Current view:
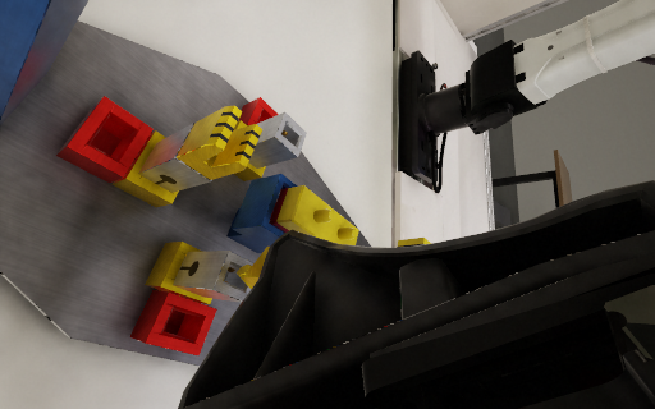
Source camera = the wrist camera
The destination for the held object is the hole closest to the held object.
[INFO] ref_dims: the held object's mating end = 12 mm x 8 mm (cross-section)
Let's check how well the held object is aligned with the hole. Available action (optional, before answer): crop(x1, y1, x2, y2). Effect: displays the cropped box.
crop(170, 190, 300, 320)
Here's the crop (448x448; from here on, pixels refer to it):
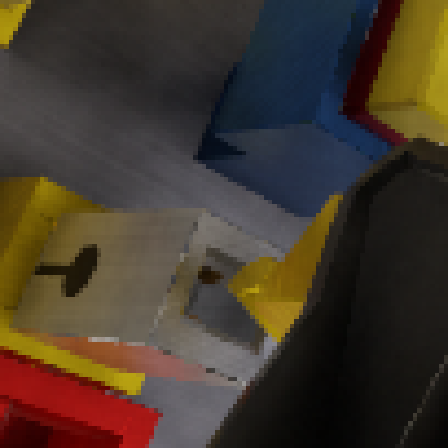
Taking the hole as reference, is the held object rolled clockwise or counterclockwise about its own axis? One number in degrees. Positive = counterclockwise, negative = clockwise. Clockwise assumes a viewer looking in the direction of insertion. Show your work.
Across its leading end, its midline runs from (247, 317) to (268, 289)
Matched to the hole, that would run from (252, 320) to (264, 286)
So it's rolled about 21° clockwise
Answer: -21
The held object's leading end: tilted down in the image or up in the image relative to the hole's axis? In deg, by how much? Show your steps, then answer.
Leading end at (258, 303)
10 mm back along its center line: (298, 301)
If it were straight, that would be at (298, 305)
The difference has a component of 4.1 px up in the image
At about 7.08 px/mm, that's 4.1 / 7.08 = 0.6 mm
Its tail end leans asin(0.6 / 10) = 3° that way, so its leading end points down in the image
Answer: 3 degrees down
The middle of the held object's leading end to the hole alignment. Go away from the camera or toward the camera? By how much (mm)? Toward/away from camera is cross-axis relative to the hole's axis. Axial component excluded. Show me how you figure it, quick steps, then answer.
Leading end at (258, 303), hole at (233, 301)
Gap along the axis ≈ 3.1 mm
Pushed straight in, it lands at (246, 302)
Its miss has a component of 13.0 px away from the camera
Scale that way ≈ 5.52 px/mm
Offset = 13.0 / 5.52 = 2.4 mm
Answer: 2.4 mm toward
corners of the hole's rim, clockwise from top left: (208, 250), (280, 285), (257, 350), (181, 318)
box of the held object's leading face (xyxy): [223, 262, 291, 343]
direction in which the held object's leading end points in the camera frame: [-0.75, 0.17, 0.64]
